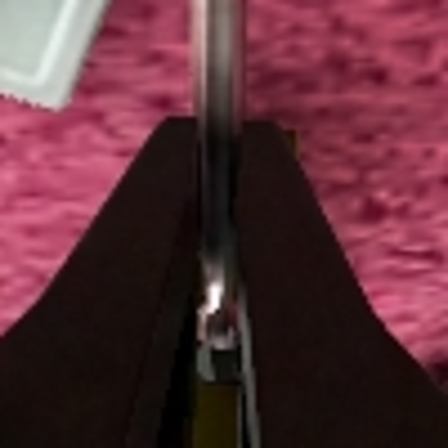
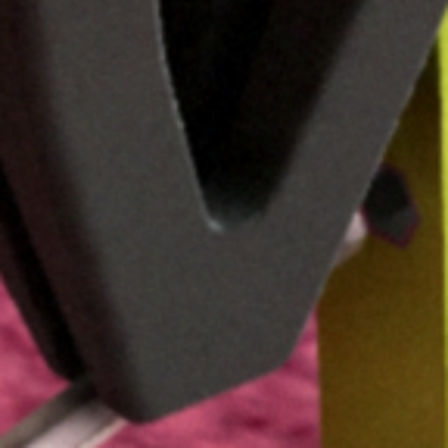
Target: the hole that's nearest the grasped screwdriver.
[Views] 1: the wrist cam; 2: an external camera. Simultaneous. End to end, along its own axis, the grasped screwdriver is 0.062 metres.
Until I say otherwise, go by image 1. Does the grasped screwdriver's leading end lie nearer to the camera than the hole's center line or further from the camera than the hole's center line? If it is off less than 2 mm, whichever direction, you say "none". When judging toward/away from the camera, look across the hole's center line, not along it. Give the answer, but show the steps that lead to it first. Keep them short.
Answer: Image 1: leading end at [220, 339], hole at [222, 359]
Image 2: leading end at [350, 216], hole at [385, 201]
Let g be the gap along the axis, d the offset away from image 1's camera, and s the offset to the right in image 1
s ≈ 0.1 mm
In image 1 it looks 1.9 mm out along the axis: 0.63 g + 0.77 d = 1.9
In image 2 it looks -0.2 mm across the axis (down is positive): 0.85 d - 0.52 s = -0.2
Solving: g = 3.2 mm, d = -0.2 mm
So: none
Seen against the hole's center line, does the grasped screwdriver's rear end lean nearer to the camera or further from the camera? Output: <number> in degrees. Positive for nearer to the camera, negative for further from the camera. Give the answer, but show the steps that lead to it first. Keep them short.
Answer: If it were straight, the grasped screwdriver would be seen about 40° from end-on
It's seen about 54° from end-on
Its rear end leans 54 - 40 = 14° further from the camera, so its leading end points nearer to the camera
So: -14
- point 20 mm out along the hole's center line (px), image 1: [200, 212]
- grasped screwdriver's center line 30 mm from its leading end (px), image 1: [218, 47]
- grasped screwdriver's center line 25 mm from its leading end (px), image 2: [83, 417]
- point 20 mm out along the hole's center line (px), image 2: [178, 312]
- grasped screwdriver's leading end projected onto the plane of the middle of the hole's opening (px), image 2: [383, 198]
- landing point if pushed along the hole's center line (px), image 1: [223, 361]
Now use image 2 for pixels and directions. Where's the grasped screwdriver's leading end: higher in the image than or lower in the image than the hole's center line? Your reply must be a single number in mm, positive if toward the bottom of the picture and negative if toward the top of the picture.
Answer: -0.2
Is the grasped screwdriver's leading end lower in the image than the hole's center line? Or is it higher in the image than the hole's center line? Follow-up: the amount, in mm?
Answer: higher, 0.2 mm
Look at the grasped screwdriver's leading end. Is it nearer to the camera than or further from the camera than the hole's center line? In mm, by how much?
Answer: nearer, 0.1 mm
